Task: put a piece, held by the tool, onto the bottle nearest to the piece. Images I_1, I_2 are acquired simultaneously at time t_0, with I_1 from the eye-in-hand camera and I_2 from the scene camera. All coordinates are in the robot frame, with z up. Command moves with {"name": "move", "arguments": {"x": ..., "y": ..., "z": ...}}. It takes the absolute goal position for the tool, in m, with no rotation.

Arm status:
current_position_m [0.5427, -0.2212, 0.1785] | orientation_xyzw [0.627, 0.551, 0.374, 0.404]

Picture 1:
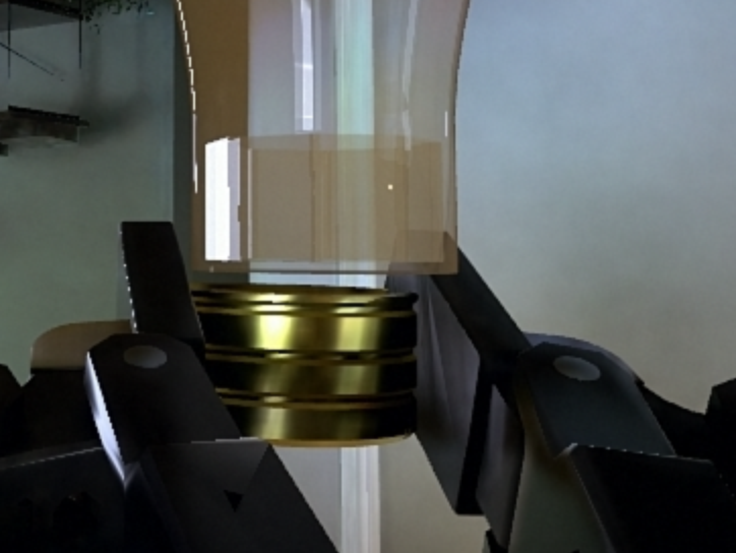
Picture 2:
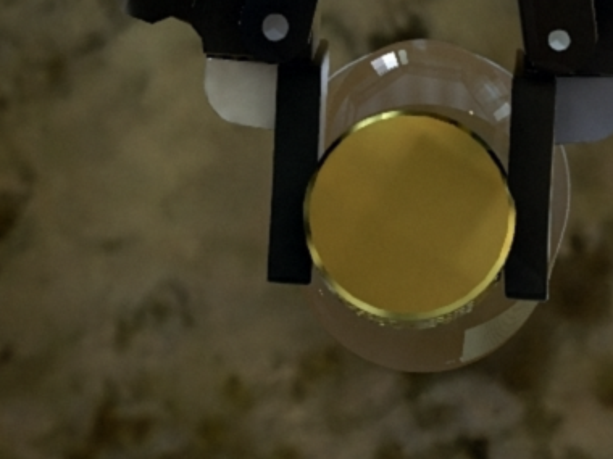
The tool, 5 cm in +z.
{"name": "move", "arguments": {"x": 0.5427, "y": -0.2212, "z": 0.2285}}
